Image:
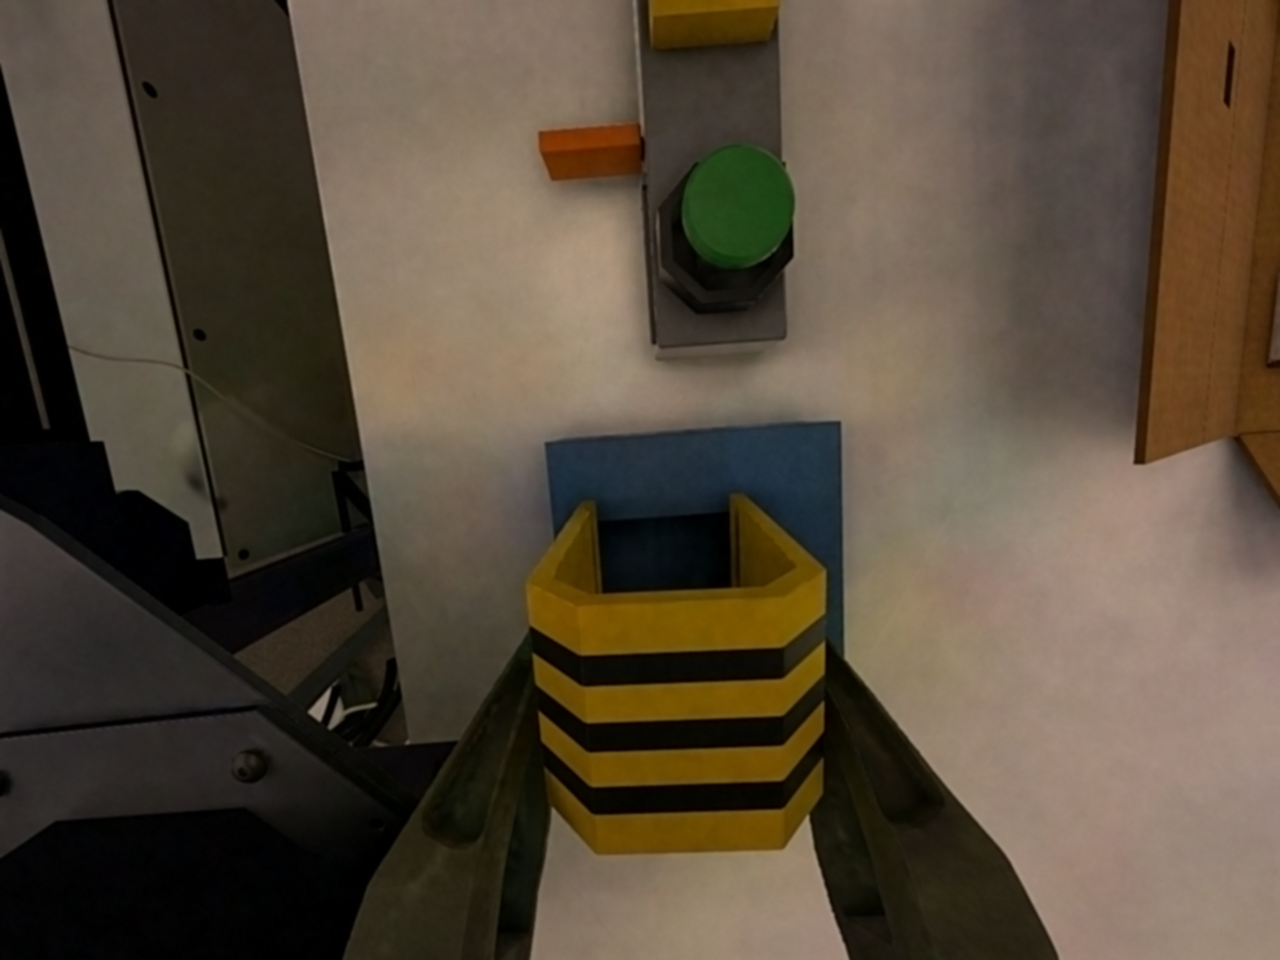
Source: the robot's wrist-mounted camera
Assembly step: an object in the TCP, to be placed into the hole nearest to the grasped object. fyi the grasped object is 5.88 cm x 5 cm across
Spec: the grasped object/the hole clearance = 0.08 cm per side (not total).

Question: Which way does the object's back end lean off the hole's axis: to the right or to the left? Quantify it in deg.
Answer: 1 deg left

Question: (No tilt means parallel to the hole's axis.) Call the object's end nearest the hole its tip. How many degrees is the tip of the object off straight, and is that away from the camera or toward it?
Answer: 2°, toward the camera

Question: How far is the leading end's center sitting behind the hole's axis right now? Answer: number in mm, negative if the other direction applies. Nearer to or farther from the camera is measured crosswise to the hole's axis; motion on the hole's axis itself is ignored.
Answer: -8.9

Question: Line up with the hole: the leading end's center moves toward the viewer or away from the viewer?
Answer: away
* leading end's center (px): x=665, y=562
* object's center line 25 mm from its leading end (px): x=668, y=590
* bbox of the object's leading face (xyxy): [581, 493, 745, 628]
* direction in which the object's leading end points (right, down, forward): [0.02, -0.16, 0.99]
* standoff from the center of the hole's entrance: 2.9 mm
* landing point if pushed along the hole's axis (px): x=664, y=560
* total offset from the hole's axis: 8.9 mm
